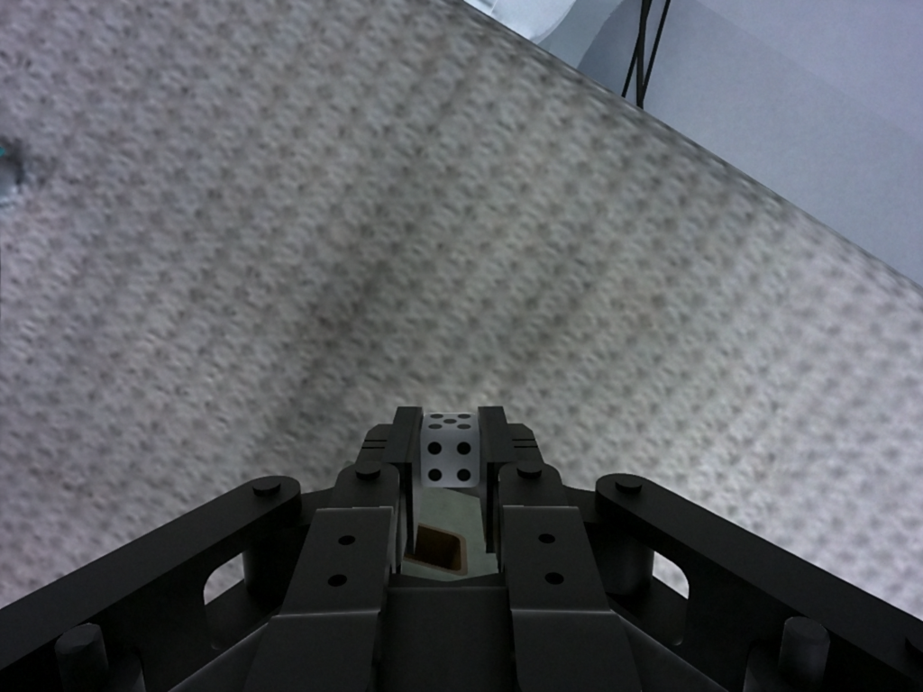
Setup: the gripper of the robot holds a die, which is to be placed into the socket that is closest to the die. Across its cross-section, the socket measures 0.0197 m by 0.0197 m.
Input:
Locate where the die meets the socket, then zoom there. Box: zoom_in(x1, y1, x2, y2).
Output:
zoom_in(320, 370, 540, 590)
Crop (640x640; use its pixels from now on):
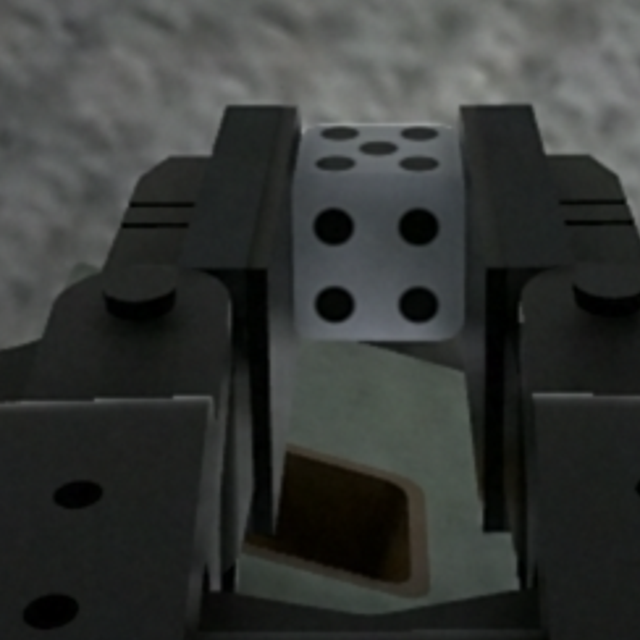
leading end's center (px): (379, 307)
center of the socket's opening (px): (311, 506)
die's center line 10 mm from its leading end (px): (378, 207)
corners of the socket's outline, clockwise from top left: (221, 432), (407, 485), (411, 589), (200, 531)
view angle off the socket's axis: 63°
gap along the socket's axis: 20.9 mm
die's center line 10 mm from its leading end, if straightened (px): (411, 208)
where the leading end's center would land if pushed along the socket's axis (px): (314, 508)

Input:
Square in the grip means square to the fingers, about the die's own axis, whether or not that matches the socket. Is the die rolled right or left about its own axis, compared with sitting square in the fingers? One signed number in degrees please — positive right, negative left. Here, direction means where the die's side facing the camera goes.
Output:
-1

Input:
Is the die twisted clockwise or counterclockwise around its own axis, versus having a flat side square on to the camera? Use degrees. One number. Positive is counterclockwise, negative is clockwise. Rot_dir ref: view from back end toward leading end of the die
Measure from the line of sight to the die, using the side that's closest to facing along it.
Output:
-2

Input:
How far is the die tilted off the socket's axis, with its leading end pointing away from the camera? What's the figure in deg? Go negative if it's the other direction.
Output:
8

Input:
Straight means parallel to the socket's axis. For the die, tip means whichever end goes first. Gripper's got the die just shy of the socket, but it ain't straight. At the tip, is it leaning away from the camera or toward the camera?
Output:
Away

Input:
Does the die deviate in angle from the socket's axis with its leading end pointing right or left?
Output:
right

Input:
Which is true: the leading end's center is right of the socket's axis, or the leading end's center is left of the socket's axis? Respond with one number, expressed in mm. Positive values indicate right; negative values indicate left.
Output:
0.4
